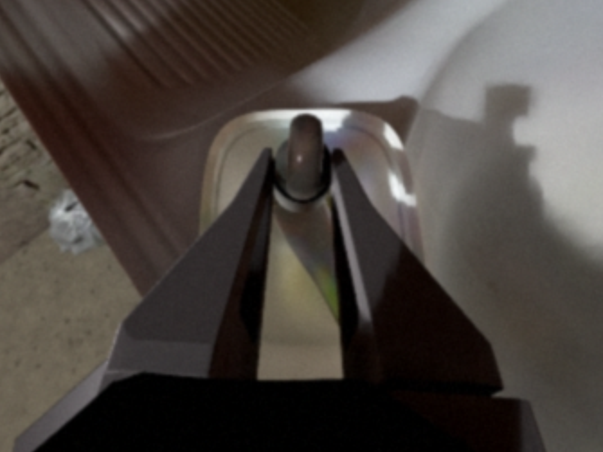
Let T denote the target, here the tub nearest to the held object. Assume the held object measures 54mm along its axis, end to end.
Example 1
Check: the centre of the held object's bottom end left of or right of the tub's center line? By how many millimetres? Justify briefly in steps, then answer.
Leading end at [300, 185], tub at [308, 237]
Gap along the axis ≈ 2.3 mm
Pushed straight in, it lands at [300, 186]
Its miss has a component of 6.7 px left
Scale that way ≈ 2.41 px/mm
Offset = 6.7 / 2.41 = 2.8 mm
So: left, 2.8 mm
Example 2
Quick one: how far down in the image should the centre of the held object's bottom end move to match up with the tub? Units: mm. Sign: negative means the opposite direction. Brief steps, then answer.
Leading end at [300, 185], tub at [308, 237]
Gap along the axis ≈ 2.3 mm
Pushed straight in, it lands at [300, 186]
Its miss has a component of 50.8 px up in the image
Scale that way ≈ 2.4 px/mm
Offset = 50.8 / 2.4 = 21.2 mm
So: 21.2
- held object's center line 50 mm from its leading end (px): [305, 143]
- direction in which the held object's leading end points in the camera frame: [0.04, 0.33, 0.94]
